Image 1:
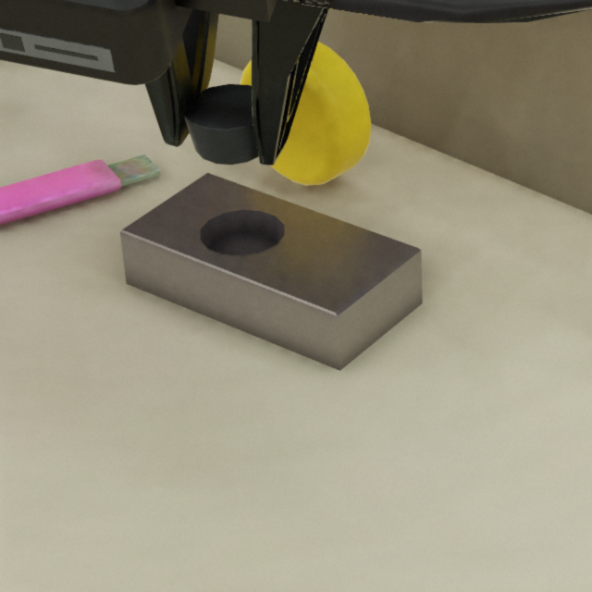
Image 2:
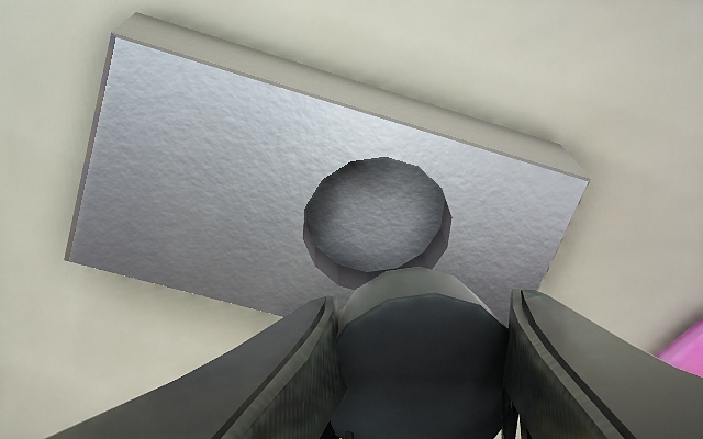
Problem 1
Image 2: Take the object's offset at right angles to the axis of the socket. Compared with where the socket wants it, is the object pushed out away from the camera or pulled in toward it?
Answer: Pushed out
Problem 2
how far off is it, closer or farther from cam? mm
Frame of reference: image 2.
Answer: farther, 4 mm
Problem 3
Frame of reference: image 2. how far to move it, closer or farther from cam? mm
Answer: closer, 4 mm
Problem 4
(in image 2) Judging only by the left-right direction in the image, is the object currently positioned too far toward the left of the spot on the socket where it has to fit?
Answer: No
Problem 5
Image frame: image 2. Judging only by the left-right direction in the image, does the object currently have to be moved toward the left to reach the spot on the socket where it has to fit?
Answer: Yes
